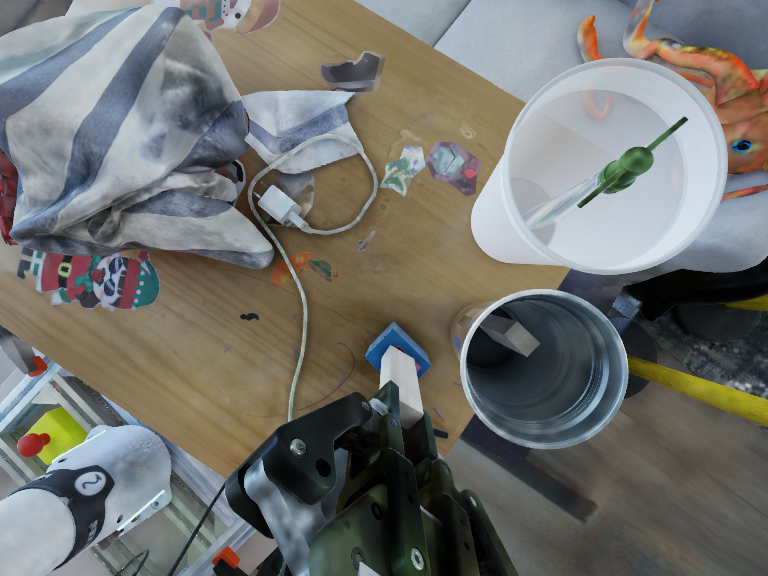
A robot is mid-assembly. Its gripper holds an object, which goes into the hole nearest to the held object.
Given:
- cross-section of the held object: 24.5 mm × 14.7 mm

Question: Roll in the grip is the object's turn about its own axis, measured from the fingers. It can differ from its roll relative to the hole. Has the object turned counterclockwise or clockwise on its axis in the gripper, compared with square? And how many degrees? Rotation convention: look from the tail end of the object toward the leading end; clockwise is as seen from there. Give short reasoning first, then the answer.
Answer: Across its leading end, its midline runs from [385, 351] to [409, 365]
Square in the fingers, that would run from [387, 349] to [407, 367]
So it's rolled about 13° counterclockwise
Answer: counterclockwise, 13 deg

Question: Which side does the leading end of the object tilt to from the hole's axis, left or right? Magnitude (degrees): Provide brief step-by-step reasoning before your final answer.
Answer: Leading end at [397, 358]
50 mm back along its center line: [399, 390]
If it were straight, that would be at [397, 376]
The difference has a component of 2.1 px right
At about 1.44 px/mm, that's 2.1 / 1.44 = 1.5 mm
Its tail end leans asin(1.5 / 50) = 2° that way, so its leading end points left
Answer: left, 2 deg

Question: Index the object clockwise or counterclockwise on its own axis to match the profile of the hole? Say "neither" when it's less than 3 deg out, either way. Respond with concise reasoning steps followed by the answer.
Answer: Across its leading end, its midline runs from [385, 351] to [409, 365]
Matched to the hole, that would run from [387, 349] to [408, 367]
So it's rolled about 12° counterclockwise
Answer: clockwise

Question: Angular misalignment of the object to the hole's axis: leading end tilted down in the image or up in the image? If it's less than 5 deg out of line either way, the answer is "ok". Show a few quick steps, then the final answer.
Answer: Leading end at [397, 358]
50 mm back along its center line: [399, 390]
If it were straight, that would be at [397, 376]
The difference has a component of 14.5 px down in the image
At about 1.43 px/mm, that's 14.5 / 1.43 = 10.1 mm
Its tail end leans asin(10.1 / 50) = 12° that way, so its leading end points up in the image
Answer: up

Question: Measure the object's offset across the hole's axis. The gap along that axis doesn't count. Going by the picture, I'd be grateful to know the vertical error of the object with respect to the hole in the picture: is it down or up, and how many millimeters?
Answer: Up, 5.2 mm

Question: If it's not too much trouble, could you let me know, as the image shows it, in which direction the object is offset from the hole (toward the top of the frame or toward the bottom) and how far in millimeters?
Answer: Toward the top of the frame, 5.2 mm

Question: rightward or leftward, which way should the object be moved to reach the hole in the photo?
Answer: rightward

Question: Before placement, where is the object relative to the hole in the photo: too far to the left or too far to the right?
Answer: It's too far to the left.

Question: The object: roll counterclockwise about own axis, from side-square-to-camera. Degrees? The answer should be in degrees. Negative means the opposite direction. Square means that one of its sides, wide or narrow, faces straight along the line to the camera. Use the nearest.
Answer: -35

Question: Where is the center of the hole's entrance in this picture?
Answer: [402, 363]

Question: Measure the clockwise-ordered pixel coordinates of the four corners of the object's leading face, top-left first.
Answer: [390, 344], [414, 358], [405, 371], [381, 358]

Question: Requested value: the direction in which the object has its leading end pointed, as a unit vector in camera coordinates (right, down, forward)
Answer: [0.02, -0.22, 0.98]

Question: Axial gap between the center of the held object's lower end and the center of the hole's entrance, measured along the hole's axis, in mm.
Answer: Unclear from this far: probably 0 to 10 mm. A closer look would help.

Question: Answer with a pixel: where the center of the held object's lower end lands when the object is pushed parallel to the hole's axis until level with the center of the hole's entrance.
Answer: [397, 357]
